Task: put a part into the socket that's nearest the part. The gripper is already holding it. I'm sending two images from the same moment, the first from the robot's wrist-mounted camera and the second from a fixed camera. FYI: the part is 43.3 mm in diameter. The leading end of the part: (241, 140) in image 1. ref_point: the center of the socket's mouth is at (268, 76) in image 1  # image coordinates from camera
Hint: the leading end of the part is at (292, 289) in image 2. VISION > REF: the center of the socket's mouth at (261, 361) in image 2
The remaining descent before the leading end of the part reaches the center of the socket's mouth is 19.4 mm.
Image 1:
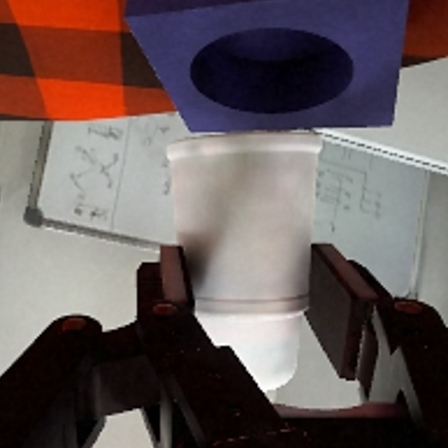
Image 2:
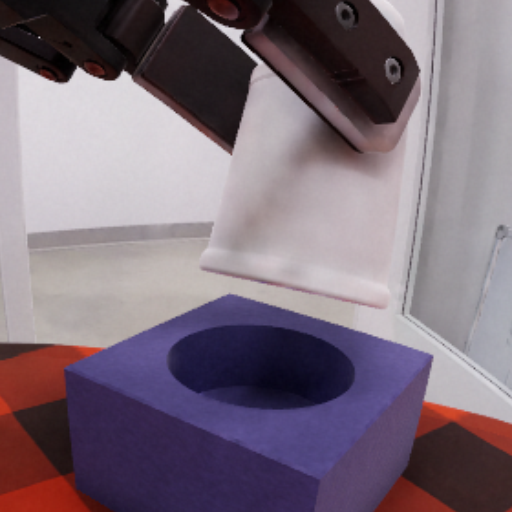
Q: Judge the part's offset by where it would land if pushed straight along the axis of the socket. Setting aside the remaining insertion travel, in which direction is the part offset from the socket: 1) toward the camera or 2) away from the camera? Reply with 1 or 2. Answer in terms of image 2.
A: 1

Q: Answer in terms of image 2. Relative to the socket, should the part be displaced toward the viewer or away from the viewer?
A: Away from the viewer

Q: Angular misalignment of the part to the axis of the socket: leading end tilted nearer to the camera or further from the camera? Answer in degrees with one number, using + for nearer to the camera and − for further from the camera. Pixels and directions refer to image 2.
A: 19

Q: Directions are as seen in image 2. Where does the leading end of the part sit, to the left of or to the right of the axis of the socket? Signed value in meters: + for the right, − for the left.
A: 0.0058

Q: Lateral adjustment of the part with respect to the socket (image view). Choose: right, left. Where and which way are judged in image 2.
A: Left

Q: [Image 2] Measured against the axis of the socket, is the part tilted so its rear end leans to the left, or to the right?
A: Right

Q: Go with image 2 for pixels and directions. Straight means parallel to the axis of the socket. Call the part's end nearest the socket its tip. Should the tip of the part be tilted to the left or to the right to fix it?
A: The tip should be tilted to the right.

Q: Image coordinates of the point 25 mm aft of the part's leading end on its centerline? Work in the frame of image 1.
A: (242, 227)

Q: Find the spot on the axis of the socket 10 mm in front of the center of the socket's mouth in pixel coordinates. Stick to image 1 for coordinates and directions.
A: (265, 107)

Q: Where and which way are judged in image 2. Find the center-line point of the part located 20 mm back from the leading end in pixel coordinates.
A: (310, 202)

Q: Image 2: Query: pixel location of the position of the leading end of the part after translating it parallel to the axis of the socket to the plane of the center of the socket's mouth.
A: (285, 366)

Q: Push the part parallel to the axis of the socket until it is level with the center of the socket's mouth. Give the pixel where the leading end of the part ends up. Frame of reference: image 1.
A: (248, 80)

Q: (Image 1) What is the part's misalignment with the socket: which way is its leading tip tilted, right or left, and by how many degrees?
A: Left, 7 degrees

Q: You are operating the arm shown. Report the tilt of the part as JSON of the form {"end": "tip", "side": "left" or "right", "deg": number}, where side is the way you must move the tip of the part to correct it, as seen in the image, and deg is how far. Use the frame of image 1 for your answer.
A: {"end": "tip", "side": "right", "deg": 7}
